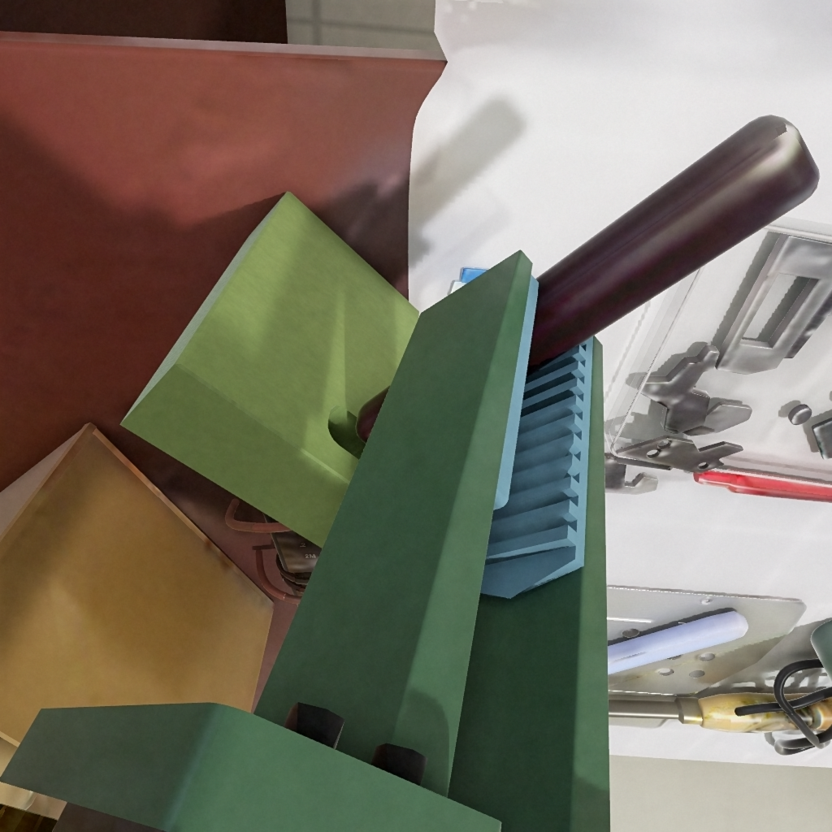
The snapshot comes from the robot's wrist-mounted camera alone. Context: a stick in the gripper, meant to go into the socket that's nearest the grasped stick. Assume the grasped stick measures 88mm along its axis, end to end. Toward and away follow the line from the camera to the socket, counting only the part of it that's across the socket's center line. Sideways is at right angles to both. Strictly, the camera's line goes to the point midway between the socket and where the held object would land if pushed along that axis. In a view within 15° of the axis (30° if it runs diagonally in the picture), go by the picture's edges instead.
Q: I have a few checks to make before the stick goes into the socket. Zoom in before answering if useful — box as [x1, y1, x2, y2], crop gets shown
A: [260, 380, 420, 540]
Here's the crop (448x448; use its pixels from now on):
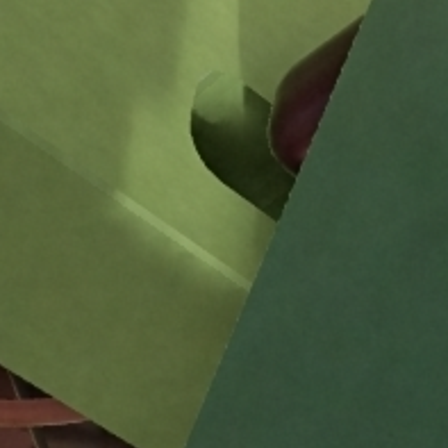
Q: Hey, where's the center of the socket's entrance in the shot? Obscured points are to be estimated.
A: (265, 154)
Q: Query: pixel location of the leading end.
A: (313, 162)
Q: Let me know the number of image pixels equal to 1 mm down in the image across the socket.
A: 13.4
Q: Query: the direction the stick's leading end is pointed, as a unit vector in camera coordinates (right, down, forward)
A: [-0.73, 0.49, 0.48]
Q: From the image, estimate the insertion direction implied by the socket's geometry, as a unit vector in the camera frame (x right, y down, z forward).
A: [-0.71, 0.53, 0.46]
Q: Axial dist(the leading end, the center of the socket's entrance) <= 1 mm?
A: yes
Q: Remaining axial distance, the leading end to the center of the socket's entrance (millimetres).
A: 0.6 mm
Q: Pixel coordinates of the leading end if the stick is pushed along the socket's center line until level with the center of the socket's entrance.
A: (307, 167)
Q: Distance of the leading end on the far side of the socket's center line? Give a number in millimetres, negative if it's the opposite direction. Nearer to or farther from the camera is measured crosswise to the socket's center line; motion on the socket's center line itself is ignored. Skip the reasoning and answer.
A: 3.5
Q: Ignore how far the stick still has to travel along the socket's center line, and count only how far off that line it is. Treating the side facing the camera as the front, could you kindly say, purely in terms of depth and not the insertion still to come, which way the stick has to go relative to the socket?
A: Toward the front
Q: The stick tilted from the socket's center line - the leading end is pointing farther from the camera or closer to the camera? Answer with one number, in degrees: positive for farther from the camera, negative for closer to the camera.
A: 1.3
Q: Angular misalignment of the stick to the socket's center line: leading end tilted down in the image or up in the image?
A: up
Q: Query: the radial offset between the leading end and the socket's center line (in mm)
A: 4.4
